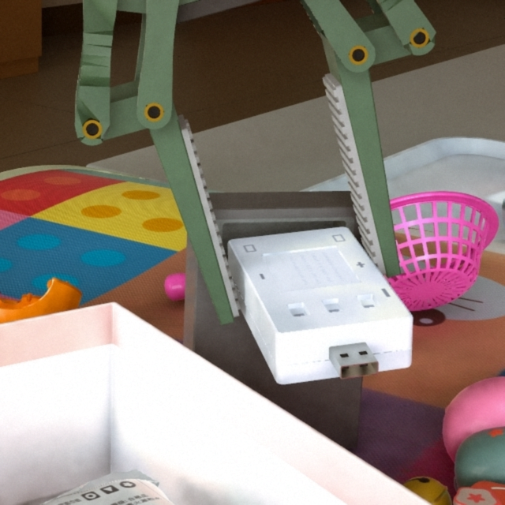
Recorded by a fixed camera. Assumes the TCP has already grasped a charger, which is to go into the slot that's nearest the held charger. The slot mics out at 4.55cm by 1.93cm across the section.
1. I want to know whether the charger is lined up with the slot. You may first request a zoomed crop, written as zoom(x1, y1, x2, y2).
zoom(160, 190, 420, 450)
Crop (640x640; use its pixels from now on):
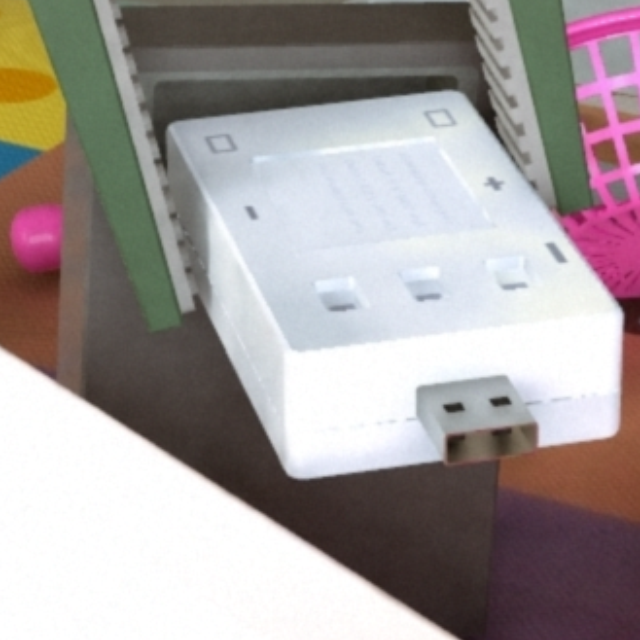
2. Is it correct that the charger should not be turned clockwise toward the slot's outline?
No
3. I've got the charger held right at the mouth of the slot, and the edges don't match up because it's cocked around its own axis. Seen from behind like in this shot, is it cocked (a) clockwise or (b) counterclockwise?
b
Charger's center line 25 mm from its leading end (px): (359, 234)
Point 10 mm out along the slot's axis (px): (320, 163)
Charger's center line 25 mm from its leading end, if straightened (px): (356, 218)
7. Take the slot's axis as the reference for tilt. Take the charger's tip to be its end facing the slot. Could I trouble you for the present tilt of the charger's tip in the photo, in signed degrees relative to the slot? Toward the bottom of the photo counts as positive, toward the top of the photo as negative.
-5°
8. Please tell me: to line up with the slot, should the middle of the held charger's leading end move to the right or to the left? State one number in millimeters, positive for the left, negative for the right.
1
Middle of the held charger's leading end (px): (314, 159)
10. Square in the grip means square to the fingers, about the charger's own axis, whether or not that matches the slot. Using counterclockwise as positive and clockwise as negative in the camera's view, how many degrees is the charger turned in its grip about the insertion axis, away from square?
-13°
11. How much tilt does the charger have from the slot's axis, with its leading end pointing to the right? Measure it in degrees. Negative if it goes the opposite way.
-1
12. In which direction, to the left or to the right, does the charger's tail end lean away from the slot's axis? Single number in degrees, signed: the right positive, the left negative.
1
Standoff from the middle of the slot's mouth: 4 mm
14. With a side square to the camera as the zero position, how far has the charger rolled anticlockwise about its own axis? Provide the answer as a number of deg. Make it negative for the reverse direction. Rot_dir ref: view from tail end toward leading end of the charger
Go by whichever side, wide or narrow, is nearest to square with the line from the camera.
-28
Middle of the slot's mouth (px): (304, 140)
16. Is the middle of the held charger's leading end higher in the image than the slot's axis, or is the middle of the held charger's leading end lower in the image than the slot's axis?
Lower
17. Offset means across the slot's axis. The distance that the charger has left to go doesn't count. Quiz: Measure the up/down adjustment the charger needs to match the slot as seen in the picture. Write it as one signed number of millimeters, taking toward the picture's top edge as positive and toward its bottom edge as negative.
+2 mm
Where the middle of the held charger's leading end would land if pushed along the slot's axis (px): (307, 151)
